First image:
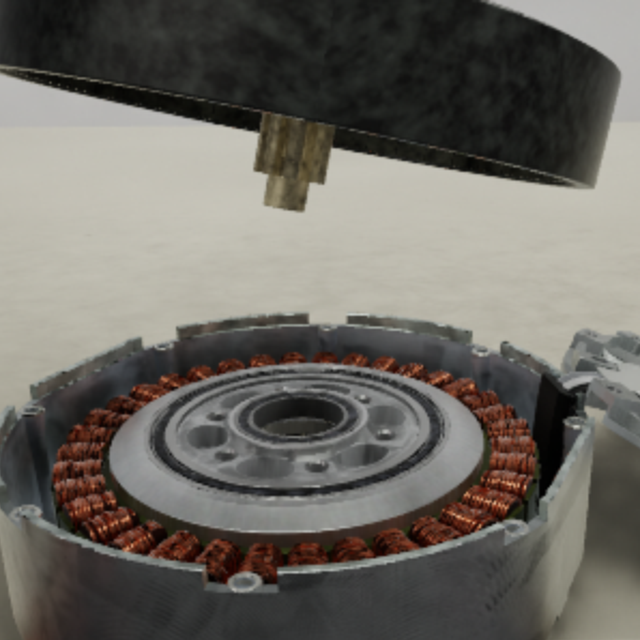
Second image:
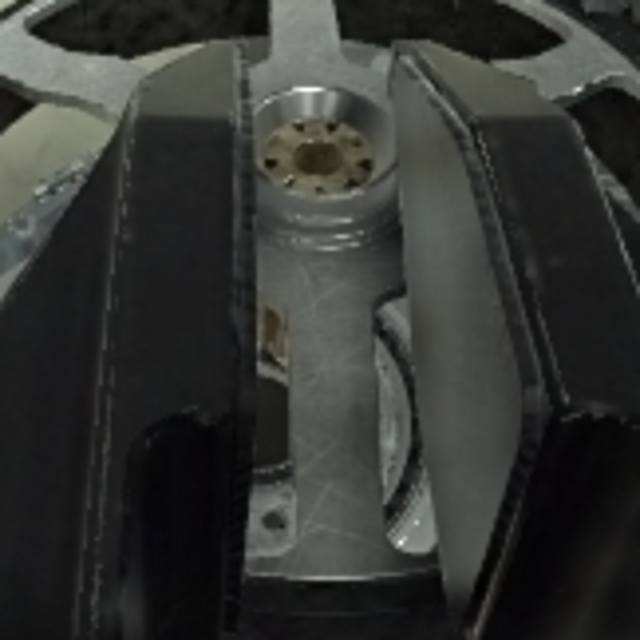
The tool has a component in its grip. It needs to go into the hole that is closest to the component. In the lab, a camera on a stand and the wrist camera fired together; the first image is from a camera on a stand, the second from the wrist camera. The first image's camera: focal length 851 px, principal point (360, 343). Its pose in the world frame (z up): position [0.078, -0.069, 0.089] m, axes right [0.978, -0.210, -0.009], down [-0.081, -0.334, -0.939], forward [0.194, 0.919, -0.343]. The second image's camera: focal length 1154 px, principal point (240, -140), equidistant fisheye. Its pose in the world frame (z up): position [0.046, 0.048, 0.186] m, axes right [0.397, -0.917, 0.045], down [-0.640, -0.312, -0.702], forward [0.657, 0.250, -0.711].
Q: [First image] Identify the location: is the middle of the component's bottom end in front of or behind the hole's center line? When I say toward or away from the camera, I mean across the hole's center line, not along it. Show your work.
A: The first image: leading end at (283, 208), hole at (298, 415)
The second image: leading end at (295, 345), hole at (256, 415)
Let g be the gap along the axis, d the offset away from the first image's camera, and s the offset to the right in the first image
s ≈ -1.0 mm
In the first image it looks 30.4 mm out along the axis: 0.91 g + 0.42 d = 30.4
In the second image it looks 2.8 mm across the axis (right is positive): -0.94 d + 0.34 s = 2.8
Solving: g = 34.9 mm, d = -3.3 mm
Answer: in front
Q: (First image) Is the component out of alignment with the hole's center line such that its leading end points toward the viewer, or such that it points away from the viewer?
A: toward
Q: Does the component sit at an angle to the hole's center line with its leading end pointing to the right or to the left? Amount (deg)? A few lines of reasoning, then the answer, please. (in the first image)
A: Leading end at (283, 208)
20 mm back along its center line: (307, 69)
If it were straight, that would be at (277, 65)
The difference has a component of 29.9 px to the right
At about 7.11 px/mm, that's 29.9 / 7.11 = 4.2 mm
Its tail end leans asin(4.2 / 20) = 12° that way, so its leading end points to the left
Answer: left, 12°
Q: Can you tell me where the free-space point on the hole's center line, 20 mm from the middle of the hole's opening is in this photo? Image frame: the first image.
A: (294, 299)
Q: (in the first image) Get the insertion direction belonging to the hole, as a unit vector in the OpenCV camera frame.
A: [0.01, 0.94, 0.34]
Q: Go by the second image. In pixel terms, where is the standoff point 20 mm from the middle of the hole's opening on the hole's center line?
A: (265, 368)
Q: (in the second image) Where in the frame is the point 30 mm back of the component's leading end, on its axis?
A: (317, 157)
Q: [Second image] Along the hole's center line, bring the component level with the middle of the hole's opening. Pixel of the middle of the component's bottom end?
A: (273, 433)
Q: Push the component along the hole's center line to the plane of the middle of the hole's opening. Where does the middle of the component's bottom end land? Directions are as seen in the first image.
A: (292, 424)
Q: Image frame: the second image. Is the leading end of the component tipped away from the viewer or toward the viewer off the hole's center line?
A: toward
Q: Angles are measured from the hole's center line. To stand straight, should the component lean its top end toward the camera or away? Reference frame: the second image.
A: toward
